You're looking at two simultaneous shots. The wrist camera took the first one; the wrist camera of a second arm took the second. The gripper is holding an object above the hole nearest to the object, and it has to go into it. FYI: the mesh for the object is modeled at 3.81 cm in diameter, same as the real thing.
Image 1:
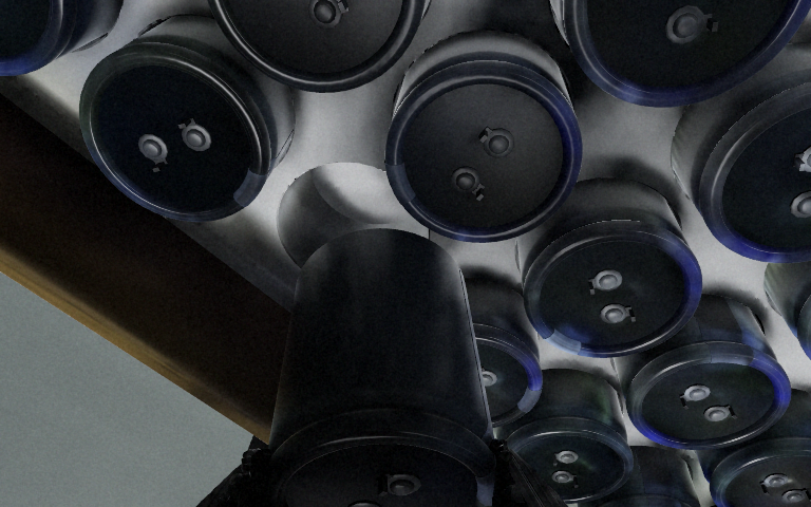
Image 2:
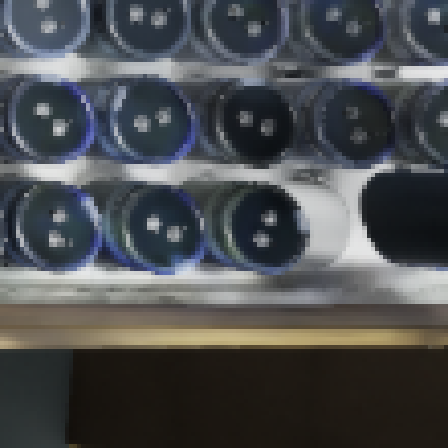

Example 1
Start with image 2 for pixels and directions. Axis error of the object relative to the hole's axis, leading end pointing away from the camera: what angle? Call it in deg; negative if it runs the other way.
-6
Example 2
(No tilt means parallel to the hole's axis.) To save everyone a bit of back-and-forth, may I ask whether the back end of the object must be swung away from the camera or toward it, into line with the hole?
Toward
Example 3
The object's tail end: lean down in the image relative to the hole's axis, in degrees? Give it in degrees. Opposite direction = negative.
-6
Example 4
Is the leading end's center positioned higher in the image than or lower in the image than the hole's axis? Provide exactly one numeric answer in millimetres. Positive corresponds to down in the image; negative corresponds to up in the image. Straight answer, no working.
-7
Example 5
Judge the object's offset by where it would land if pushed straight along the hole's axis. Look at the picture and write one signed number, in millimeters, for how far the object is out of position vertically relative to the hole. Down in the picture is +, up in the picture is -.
-7 mm
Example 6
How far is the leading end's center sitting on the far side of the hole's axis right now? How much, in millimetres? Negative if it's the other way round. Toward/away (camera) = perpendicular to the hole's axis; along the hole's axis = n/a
8
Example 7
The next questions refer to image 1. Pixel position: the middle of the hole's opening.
(352, 232)
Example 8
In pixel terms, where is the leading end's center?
(381, 293)
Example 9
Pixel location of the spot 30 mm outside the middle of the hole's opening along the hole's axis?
(327, 309)
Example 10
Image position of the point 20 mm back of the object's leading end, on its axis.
(381, 360)
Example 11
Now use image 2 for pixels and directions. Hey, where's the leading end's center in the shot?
(393, 215)
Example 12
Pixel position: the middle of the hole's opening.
(308, 222)
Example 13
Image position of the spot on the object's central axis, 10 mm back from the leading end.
(430, 217)
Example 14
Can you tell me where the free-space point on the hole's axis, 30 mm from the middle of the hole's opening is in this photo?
(404, 234)
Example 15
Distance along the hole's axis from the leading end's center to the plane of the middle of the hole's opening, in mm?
21 mm
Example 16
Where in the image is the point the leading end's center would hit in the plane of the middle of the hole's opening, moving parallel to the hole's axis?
(325, 207)
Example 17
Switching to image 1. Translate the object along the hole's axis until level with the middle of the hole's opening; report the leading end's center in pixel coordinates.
(392, 240)
